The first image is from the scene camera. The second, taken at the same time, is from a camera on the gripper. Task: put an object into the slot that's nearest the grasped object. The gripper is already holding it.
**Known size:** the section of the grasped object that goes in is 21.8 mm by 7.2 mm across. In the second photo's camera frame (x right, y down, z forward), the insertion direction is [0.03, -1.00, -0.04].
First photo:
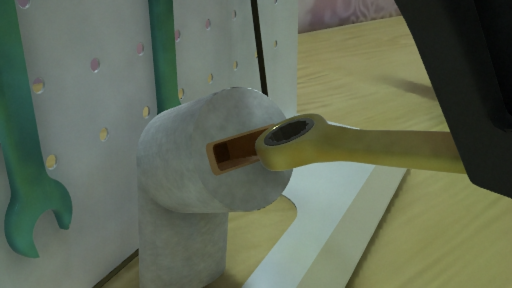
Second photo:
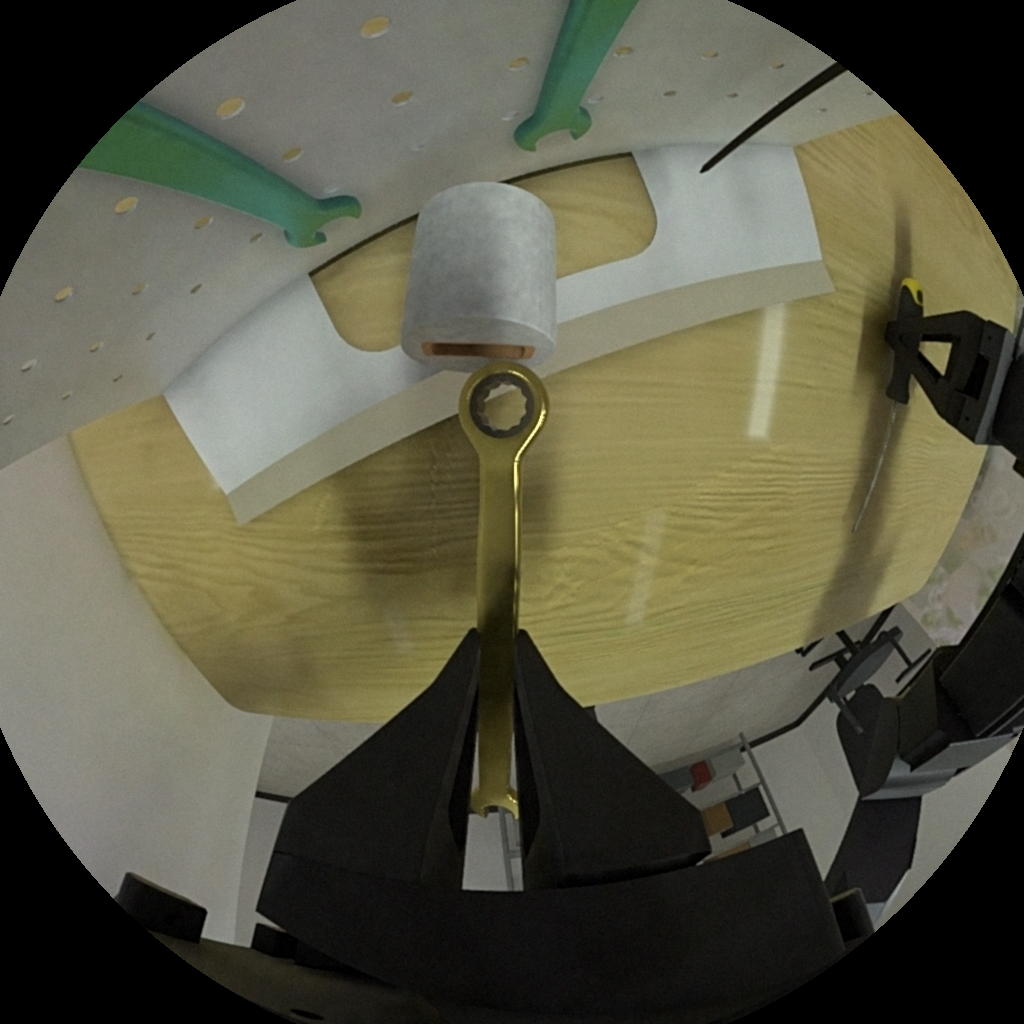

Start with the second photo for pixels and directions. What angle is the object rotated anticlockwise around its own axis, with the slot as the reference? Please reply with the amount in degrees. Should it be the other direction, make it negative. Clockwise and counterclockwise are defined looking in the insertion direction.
17
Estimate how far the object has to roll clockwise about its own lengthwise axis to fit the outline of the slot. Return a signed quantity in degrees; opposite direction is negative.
17
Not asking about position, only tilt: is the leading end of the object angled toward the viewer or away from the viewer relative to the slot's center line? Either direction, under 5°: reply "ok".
Toward
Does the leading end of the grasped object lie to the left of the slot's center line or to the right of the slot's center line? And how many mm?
Right, 6.9 mm
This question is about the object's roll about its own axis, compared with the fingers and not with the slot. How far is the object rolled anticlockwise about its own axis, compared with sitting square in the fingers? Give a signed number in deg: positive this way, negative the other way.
13
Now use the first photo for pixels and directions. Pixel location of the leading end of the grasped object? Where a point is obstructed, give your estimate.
(269, 139)
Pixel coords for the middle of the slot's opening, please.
(246, 148)
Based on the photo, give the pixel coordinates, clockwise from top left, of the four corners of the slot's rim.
(211, 145), (271, 126), (278, 151), (219, 172)
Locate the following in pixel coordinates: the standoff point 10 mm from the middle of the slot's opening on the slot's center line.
(265, 145)
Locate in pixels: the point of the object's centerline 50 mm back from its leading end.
(403, 148)
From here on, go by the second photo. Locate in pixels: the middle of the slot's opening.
(477, 350)
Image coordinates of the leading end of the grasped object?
(505, 362)
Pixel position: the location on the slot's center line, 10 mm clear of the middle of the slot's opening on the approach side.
(475, 388)
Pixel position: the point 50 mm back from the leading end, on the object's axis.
(499, 563)
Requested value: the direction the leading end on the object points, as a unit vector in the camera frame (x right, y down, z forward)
[0.04, -0.98, -0.20]
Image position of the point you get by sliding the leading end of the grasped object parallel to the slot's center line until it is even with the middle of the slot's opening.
(506, 350)
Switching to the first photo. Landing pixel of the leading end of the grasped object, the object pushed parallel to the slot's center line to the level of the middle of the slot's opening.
(263, 140)
